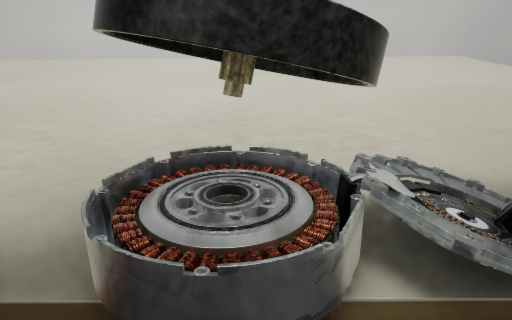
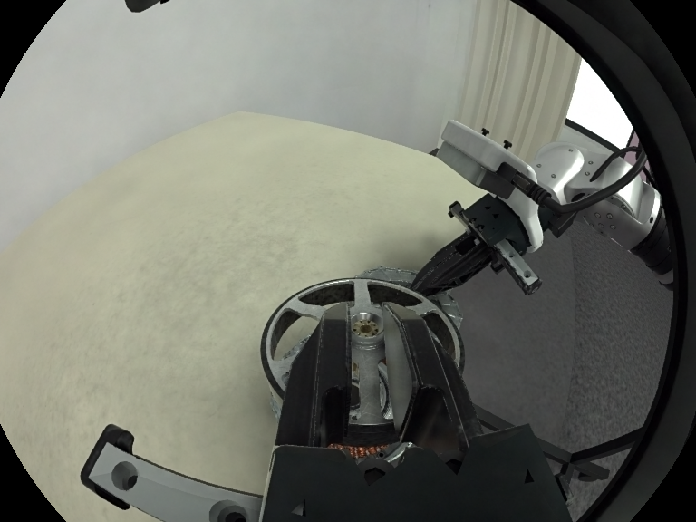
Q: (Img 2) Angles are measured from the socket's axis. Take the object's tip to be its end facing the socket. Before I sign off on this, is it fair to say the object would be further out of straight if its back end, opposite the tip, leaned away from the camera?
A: Yes

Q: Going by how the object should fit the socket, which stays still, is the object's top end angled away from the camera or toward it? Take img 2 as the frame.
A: The top end is angled 14 degrees away from the camera.

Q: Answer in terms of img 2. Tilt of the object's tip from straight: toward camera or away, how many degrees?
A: Toward, 14°

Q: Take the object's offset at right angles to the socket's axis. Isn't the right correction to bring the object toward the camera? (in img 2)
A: Yes

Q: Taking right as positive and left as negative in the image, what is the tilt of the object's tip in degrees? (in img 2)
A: 4°

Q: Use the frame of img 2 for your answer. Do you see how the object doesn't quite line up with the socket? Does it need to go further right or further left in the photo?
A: It needs to go further left.

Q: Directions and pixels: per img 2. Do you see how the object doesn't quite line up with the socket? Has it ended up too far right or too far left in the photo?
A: It's ended up too far right.

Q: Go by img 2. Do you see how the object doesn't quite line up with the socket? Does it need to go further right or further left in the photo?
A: It needs to go further left.
